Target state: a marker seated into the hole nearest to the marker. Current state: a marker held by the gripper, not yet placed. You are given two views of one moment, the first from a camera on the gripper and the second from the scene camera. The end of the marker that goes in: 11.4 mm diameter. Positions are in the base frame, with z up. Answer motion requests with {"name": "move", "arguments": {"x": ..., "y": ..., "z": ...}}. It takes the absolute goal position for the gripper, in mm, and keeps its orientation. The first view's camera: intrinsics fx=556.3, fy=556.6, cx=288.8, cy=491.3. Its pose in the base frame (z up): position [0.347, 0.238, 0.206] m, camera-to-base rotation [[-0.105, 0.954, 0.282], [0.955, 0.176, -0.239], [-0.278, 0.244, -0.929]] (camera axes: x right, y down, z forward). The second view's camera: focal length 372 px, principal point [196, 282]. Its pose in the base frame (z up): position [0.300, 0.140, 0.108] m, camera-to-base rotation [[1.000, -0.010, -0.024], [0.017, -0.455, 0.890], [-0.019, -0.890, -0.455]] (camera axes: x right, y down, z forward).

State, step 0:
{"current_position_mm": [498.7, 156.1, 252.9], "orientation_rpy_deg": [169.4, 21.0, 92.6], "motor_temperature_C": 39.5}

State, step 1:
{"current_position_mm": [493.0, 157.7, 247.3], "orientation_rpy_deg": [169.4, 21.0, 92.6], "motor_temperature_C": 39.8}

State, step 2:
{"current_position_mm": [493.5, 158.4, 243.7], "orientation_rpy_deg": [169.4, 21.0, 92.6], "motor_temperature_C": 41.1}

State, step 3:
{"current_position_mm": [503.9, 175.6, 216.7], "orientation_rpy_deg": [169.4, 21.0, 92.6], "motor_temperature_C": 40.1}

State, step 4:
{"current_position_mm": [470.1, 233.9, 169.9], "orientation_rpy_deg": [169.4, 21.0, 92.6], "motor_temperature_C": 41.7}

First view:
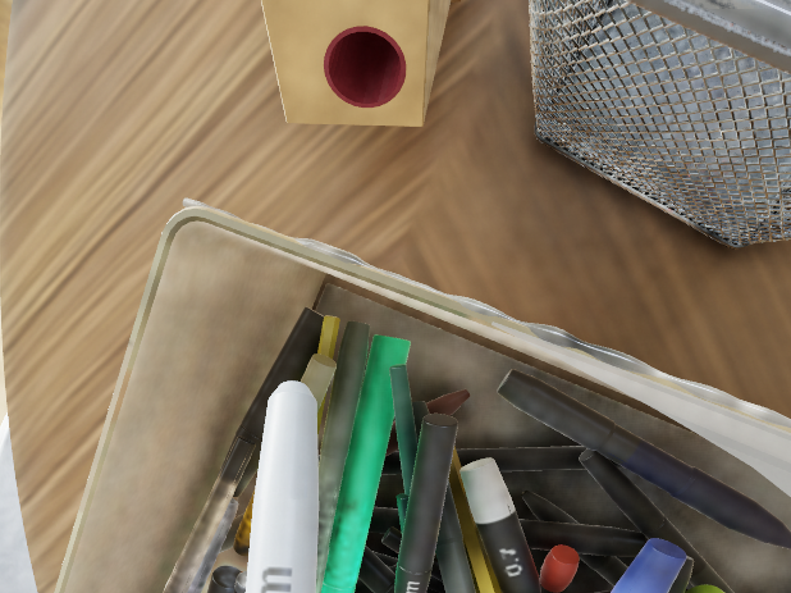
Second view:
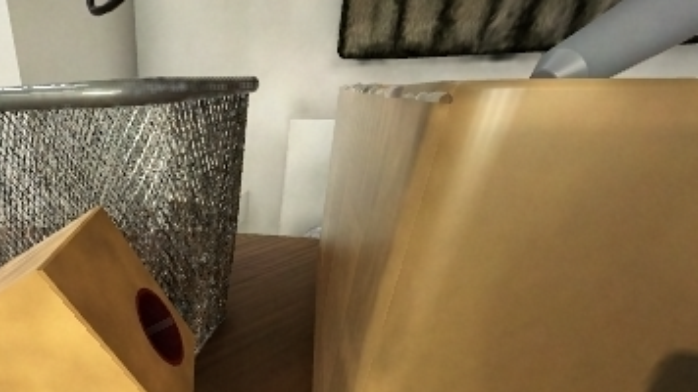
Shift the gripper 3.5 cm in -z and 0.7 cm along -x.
{"name": "move", "arguments": {"x": 463.1, "y": 233.9, "z": 134.9}}

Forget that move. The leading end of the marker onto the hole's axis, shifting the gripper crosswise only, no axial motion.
{"name": "move", "arguments": {"x": 473.2, "y": 230.1, "z": 164.5}}
